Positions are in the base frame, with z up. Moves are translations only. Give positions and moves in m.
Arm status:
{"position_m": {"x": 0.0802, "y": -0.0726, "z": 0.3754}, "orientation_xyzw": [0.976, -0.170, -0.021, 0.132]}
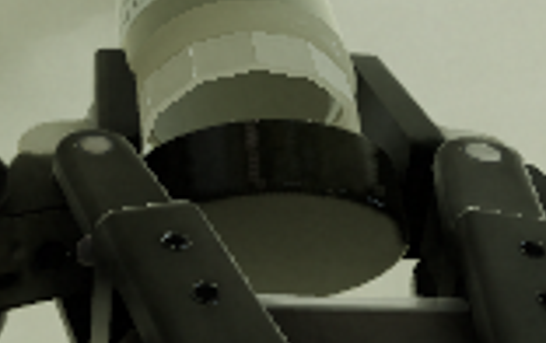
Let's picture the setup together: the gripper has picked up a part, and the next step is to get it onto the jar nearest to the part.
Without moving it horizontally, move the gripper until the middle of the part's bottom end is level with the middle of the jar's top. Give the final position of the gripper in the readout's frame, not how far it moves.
{"x": 0.0802, "y": -0.0726, "z": 0.3692}
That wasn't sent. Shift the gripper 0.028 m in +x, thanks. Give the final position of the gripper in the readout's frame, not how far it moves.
{"x": 0.1082, "y": -0.0726, "z": 0.3754}
